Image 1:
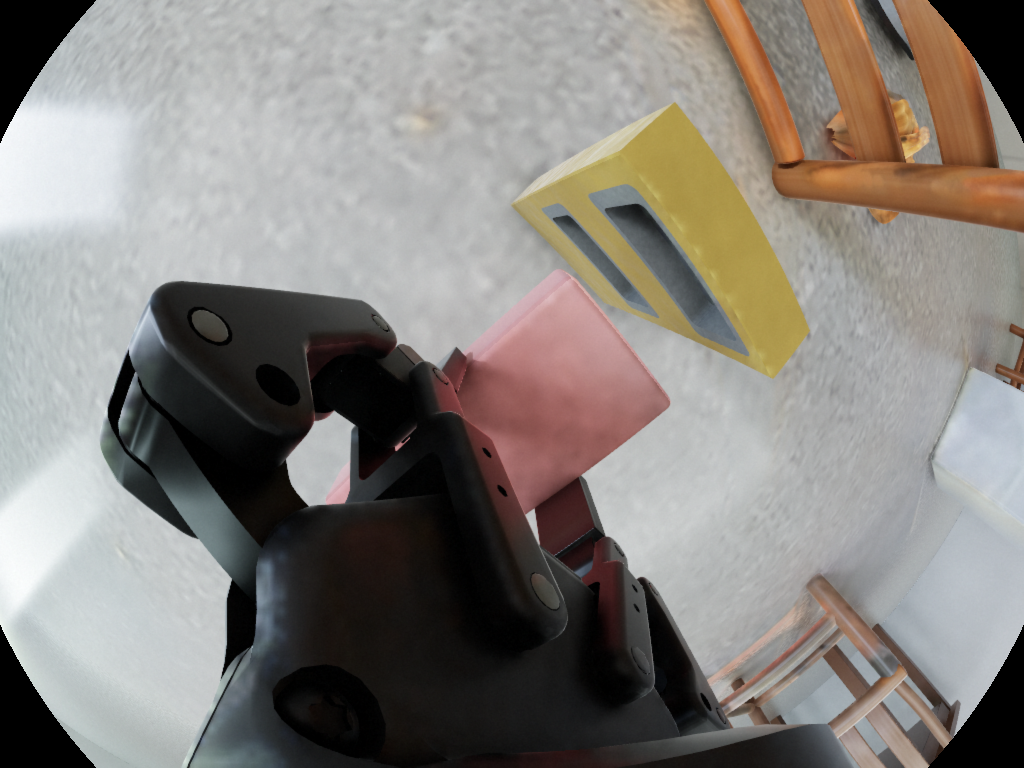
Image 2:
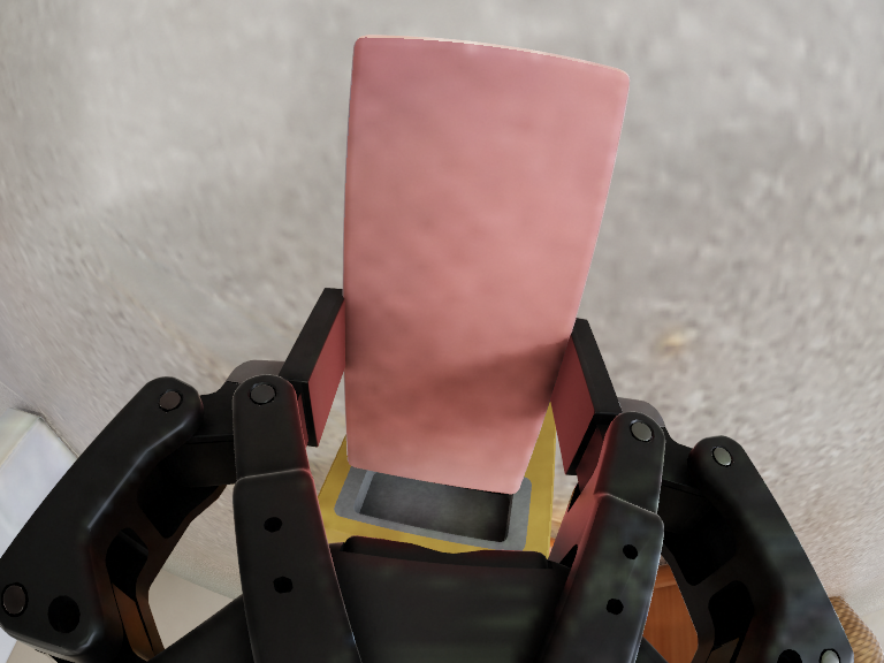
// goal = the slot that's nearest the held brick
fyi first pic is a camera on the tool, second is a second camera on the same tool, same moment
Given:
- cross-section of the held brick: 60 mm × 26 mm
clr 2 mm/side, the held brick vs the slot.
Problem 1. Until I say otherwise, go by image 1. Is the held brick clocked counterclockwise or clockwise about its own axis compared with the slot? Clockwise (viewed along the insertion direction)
Counterclockwise
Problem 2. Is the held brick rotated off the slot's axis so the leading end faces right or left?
Right
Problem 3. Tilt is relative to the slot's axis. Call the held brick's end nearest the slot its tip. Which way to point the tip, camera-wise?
Away from the camera.
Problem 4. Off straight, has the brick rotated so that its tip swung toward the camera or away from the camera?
Toward the camera
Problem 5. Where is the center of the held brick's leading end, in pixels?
[619, 333]
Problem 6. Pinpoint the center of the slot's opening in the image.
[673, 273]
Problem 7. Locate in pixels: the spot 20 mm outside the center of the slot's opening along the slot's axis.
[638, 312]
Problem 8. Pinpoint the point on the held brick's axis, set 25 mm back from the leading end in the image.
[565, 379]
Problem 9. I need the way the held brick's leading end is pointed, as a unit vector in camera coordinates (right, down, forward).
[0.74, -0.63, -0.24]
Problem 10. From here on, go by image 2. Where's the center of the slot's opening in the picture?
[435, 498]
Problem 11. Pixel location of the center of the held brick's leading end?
[436, 458]
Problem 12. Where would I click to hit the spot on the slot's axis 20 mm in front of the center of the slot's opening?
[436, 472]
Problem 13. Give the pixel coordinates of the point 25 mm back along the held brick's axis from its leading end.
[443, 407]
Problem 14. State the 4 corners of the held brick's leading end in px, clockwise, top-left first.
[365, 421], [516, 446], [516, 497], [347, 468]
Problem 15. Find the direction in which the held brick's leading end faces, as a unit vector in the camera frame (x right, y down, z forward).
[-0.11, 0.85, 0.52]
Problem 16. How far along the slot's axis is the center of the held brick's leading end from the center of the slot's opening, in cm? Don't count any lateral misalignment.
3.1 cm
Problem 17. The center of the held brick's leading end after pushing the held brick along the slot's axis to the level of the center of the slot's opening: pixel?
[434, 499]
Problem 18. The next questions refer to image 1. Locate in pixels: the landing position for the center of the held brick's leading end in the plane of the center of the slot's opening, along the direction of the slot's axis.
[674, 274]
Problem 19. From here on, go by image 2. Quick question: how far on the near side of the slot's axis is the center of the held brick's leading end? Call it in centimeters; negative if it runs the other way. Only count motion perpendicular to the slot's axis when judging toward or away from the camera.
0.1
